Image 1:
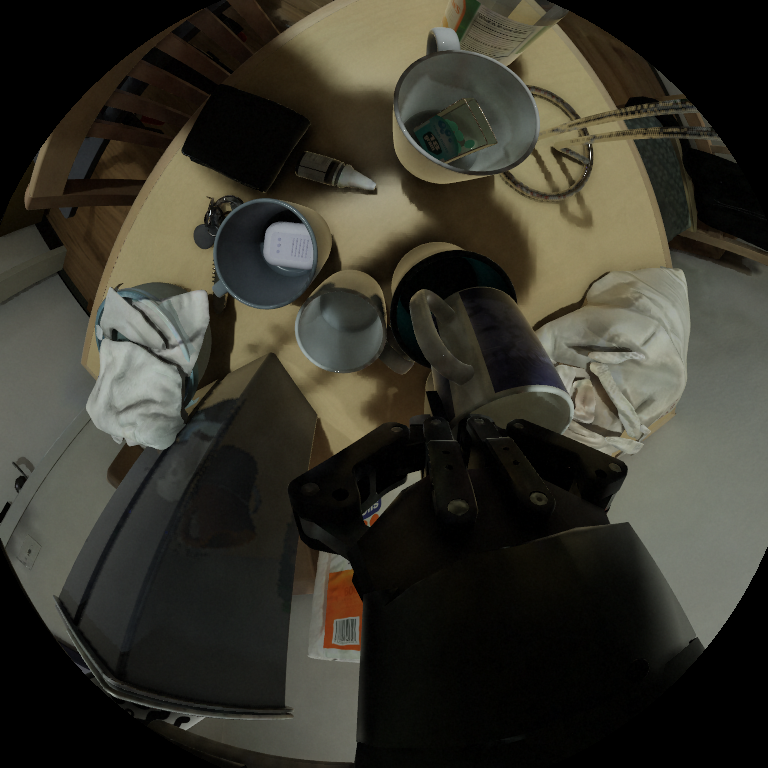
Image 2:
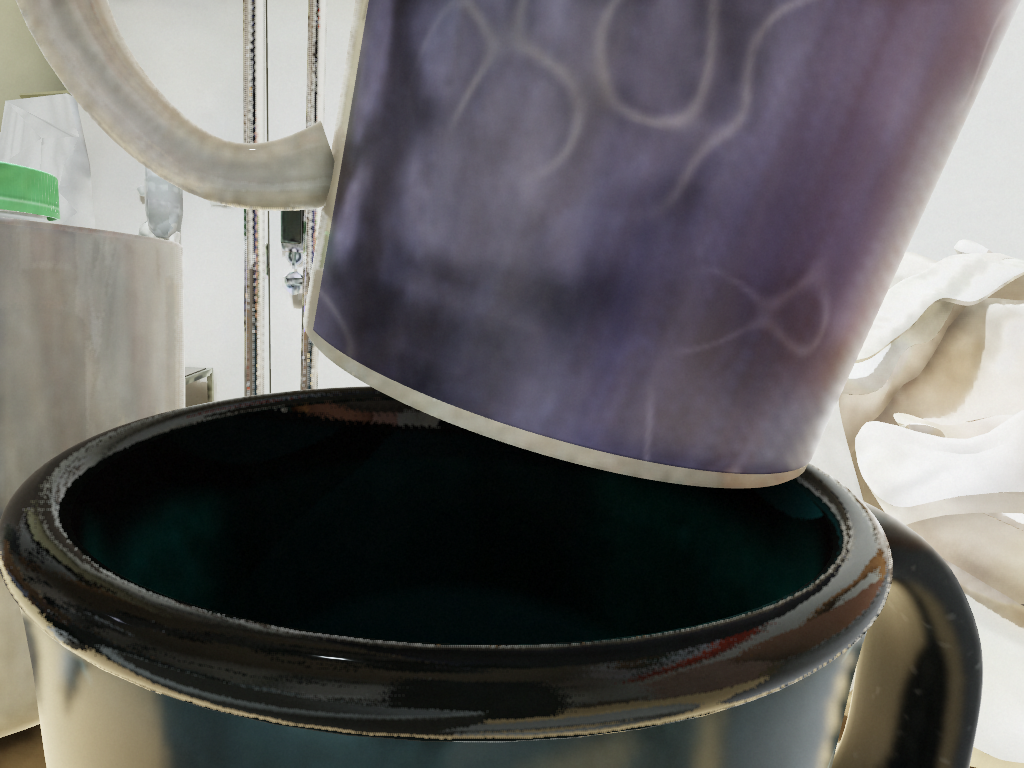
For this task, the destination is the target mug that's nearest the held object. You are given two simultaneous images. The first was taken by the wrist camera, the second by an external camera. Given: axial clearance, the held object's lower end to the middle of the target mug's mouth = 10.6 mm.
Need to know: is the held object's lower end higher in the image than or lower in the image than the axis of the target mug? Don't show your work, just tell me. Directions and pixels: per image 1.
Lower
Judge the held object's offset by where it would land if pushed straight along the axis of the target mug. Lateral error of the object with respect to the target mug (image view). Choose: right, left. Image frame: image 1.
Right
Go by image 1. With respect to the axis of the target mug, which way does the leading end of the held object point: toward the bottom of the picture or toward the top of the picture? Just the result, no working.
Up
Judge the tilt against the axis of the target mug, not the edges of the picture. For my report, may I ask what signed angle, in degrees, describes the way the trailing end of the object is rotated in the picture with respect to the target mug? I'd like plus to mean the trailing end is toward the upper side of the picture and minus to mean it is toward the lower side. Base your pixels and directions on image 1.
-13°
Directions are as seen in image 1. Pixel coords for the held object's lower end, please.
[474, 329]
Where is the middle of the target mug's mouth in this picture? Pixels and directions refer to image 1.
[457, 316]
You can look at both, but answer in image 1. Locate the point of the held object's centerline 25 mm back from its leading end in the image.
[483, 351]
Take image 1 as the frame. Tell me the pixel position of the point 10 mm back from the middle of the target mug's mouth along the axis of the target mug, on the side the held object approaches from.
[460, 321]
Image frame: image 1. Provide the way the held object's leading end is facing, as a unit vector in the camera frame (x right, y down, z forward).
[0.00, -0.74, 0.67]
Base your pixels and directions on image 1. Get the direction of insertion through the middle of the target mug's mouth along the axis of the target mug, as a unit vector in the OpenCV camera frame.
[0.00, -0.56, 0.83]
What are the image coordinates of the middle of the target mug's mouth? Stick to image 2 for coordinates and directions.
[476, 445]
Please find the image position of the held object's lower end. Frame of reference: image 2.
[552, 370]
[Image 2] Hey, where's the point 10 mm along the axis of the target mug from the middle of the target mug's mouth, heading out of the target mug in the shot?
[480, 377]
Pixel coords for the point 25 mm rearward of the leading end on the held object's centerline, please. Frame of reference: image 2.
[599, 209]
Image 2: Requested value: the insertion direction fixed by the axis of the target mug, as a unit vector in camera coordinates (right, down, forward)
[-0.06, 0.99, 0.15]
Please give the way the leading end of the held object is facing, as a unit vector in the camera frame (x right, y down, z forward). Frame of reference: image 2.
[-0.26, 0.93, 0.25]
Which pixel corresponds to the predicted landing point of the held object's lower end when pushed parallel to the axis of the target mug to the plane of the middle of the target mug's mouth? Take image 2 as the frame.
[548, 436]
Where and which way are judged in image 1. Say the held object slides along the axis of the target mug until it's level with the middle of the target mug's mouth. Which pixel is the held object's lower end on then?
[471, 324]
